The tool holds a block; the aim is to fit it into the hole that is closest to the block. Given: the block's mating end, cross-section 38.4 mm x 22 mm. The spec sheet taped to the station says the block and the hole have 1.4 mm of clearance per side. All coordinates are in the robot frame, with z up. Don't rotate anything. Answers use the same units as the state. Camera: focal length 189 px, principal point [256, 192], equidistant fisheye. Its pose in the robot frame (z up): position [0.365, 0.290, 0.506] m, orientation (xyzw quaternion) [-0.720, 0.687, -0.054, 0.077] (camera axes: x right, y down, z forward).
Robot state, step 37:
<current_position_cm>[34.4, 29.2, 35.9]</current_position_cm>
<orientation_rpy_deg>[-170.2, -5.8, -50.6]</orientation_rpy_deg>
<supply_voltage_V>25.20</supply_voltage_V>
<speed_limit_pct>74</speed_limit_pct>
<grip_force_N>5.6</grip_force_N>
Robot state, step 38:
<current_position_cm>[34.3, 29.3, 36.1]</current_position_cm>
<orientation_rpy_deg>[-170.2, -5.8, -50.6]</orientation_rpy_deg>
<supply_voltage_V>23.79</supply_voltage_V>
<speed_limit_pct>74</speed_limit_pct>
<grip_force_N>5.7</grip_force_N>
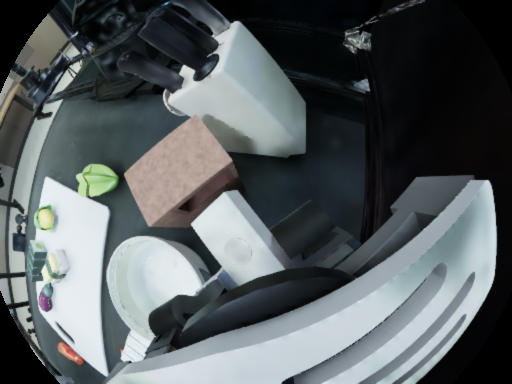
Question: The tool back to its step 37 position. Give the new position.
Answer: [34.4, 29.2, 35.9]

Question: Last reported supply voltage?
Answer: 23.79 V
